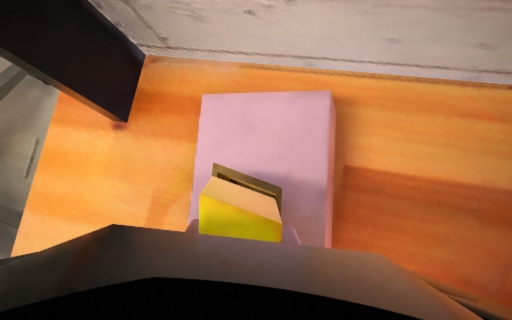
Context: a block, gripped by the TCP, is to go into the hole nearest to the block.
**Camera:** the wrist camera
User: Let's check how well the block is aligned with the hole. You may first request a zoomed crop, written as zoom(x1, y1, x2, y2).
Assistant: zoom(110, 80, 350, 320)
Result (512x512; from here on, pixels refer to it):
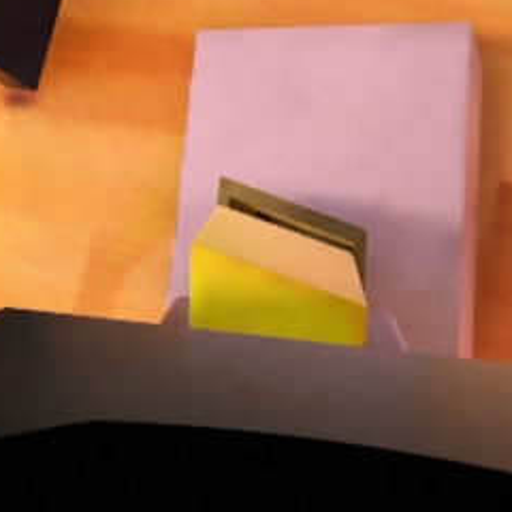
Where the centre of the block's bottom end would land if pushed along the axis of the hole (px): (298, 326)
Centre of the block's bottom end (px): (282, 323)

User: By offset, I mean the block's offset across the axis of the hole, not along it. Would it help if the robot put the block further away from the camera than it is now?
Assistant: Yes

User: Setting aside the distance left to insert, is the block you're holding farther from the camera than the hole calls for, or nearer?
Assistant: Nearer
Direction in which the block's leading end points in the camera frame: [-0.01, -0.11, 0.99]
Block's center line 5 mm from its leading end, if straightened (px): (274, 322)

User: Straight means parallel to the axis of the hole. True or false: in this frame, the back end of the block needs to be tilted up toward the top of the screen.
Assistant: True

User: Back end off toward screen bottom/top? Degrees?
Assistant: Toward screen bottom, 16°
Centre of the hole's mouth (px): (282, 312)

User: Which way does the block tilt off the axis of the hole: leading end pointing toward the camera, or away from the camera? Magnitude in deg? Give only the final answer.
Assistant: Away, 19 deg

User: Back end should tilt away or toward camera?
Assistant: away
